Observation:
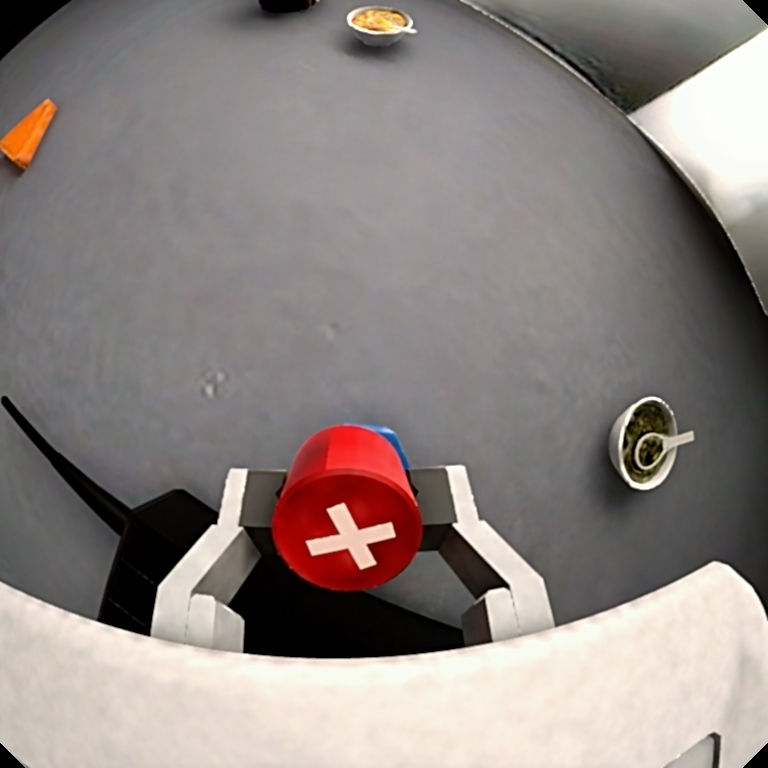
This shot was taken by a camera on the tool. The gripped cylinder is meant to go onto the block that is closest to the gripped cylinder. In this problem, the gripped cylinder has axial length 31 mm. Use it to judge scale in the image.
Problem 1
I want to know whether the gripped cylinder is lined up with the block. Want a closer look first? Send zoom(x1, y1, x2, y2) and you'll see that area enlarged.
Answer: zoom(230, 320, 460, 550)
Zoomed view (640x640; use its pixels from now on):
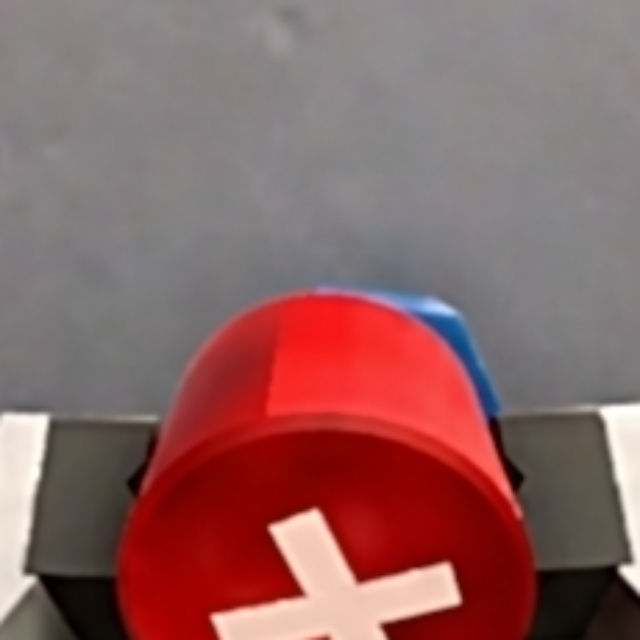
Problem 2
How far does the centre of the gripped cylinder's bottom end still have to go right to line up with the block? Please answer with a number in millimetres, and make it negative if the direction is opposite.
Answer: +5.1
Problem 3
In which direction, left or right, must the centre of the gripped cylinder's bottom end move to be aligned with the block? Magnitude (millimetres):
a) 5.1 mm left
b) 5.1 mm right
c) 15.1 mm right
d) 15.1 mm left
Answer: b
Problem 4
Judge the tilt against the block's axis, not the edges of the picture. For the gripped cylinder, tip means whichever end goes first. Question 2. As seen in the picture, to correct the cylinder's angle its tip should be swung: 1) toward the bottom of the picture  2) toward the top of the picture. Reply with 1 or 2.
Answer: 1
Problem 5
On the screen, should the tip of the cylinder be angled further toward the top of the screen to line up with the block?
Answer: No
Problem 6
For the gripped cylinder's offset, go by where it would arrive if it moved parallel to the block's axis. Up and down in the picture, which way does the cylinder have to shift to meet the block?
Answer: Down
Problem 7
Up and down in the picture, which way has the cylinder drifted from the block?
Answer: Up
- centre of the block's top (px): (373, 433)
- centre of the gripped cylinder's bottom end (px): (326, 437)
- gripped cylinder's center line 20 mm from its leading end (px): (326, 535)
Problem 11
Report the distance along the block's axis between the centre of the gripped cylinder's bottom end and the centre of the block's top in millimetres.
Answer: Unclear from nearly end-on: roughly 1 to 14 mm. A side view would help.
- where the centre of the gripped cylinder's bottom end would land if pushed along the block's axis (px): (327, 417)
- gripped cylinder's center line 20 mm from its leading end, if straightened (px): (324, 486)
